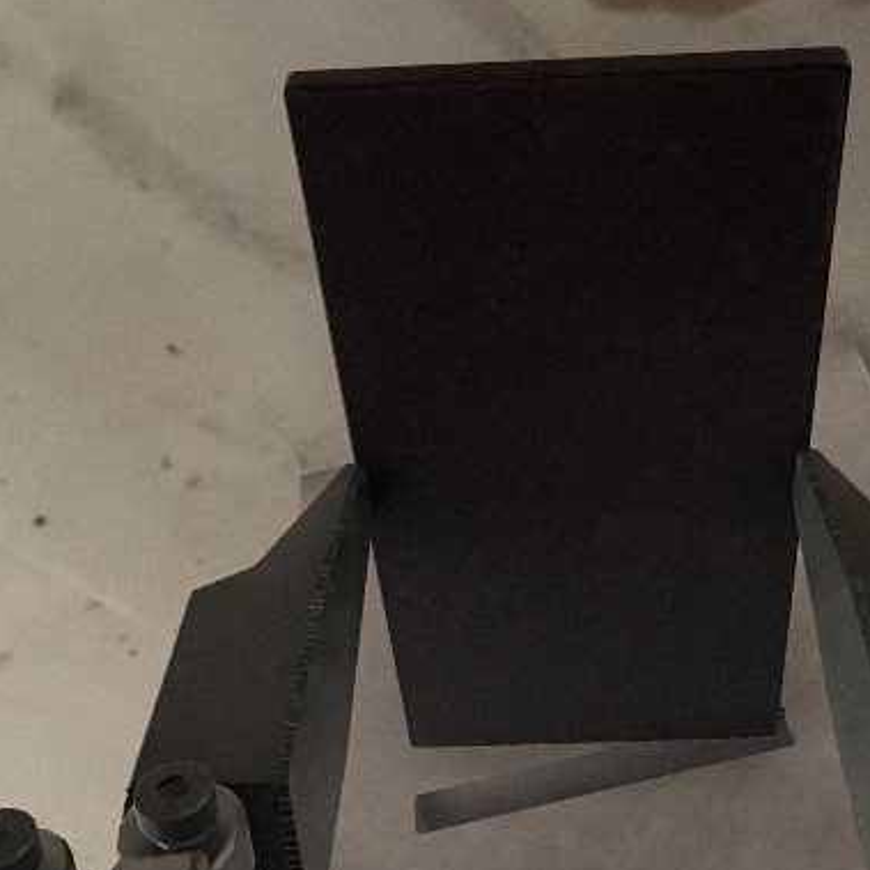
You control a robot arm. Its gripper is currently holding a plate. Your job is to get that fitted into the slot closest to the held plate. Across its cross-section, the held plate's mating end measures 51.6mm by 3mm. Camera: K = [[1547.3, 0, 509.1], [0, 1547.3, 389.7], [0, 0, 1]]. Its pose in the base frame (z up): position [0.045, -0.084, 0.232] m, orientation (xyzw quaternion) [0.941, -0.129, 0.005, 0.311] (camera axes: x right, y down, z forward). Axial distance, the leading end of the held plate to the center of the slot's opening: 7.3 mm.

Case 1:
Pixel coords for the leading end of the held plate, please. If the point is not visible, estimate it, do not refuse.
(591, 735)

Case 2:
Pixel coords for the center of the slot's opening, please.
(601, 770)

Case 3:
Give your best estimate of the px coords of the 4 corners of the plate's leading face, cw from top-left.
(410, 731), (774, 720), (777, 738), (409, 749)

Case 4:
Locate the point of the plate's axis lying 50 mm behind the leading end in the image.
(582, 501)

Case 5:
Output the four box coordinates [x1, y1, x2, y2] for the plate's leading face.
[409, 720, 777, 749]

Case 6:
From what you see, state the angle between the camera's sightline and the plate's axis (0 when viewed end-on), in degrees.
32.7°

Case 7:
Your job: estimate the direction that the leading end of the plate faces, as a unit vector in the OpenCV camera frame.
[0.06, 0.71, 0.70]

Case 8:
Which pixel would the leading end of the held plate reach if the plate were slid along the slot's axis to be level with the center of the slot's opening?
(602, 767)

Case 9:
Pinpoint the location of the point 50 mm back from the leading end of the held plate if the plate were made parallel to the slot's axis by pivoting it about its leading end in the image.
(506, 472)

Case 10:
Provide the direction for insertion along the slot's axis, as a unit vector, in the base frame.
[0.00, -1.00, 0.00]

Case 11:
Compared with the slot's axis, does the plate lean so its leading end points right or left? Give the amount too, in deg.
left, 8.6°

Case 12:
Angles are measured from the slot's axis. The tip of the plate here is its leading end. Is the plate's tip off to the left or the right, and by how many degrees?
The left, 8.6°

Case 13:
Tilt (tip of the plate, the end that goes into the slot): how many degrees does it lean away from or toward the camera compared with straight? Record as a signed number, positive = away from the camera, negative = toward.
9.5°

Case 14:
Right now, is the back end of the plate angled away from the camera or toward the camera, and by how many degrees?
Toward the camera, 9.5 degrees

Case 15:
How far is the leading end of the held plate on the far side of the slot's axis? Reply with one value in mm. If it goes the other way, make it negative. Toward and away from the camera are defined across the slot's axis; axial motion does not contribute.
0.5

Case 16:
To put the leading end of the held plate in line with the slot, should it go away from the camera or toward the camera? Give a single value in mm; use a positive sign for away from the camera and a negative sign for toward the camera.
-0.5

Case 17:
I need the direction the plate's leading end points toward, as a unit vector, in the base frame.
[-0.17, -0.98, -0.14]

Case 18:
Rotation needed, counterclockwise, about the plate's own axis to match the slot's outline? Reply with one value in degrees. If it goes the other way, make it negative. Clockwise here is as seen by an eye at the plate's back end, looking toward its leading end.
6.9

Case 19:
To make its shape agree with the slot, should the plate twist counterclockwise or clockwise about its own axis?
counterclockwise
